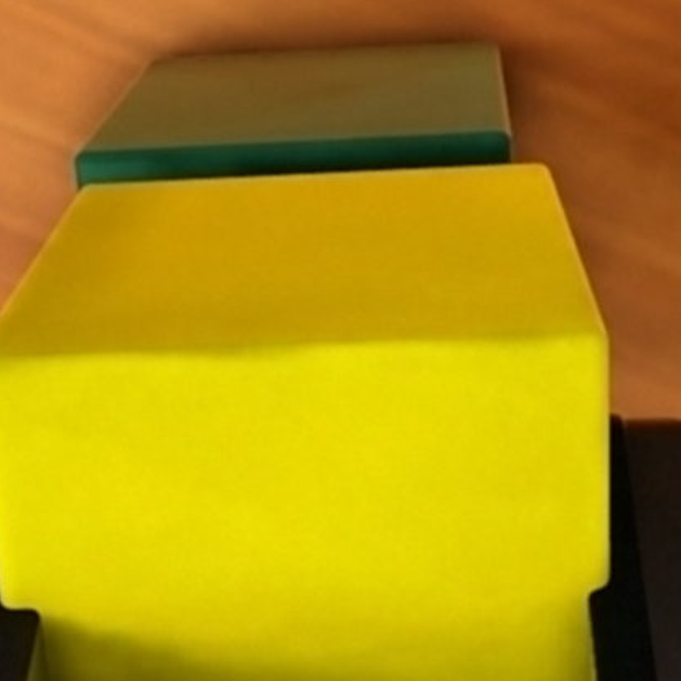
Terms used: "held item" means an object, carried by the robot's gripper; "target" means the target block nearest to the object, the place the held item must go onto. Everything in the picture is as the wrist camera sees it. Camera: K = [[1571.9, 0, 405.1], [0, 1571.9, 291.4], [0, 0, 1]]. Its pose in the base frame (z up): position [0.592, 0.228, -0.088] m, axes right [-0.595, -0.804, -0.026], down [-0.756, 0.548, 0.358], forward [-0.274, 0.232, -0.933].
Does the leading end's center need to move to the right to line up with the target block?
no
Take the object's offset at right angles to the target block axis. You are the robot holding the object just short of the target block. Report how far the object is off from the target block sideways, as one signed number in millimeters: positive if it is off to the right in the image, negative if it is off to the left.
+1.9 mm
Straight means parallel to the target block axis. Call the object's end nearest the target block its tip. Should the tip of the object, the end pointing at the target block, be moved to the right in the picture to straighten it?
Yes
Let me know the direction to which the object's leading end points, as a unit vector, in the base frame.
[0.01, 0.04, -1.00]
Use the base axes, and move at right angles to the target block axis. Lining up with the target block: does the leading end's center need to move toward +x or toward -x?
+x
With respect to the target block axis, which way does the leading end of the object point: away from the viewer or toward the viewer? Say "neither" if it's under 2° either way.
neither
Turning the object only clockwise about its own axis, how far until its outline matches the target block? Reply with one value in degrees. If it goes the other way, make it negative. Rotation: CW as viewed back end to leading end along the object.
-0.4
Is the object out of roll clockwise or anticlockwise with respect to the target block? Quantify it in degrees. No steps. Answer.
clockwise, 0.4°
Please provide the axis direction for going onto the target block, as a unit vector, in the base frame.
[0.00, 0.00, -1.00]
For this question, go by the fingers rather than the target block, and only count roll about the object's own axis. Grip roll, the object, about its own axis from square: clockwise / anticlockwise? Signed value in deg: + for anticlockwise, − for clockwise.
1.4
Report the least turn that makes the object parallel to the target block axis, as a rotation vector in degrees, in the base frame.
[-2, 0, 0]
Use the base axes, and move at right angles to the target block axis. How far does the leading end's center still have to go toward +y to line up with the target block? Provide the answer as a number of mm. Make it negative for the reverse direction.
1.5
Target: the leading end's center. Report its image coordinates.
(328, 387)
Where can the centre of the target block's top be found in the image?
(306, 348)
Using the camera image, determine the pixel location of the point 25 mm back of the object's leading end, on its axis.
(310, 584)
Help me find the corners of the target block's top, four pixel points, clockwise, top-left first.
(67, 152), (514, 131), (526, 528), (120, 543)
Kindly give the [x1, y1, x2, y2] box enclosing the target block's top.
[67, 131, 526, 543]
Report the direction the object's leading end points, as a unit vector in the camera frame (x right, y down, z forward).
[-0.01, -0.34, 0.94]
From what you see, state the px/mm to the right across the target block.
14.5
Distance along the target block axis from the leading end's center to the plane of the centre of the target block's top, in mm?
6.0 mm
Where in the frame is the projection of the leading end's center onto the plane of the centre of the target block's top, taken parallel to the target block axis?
(335, 351)
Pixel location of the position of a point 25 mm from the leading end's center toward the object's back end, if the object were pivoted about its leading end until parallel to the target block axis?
(293, 592)
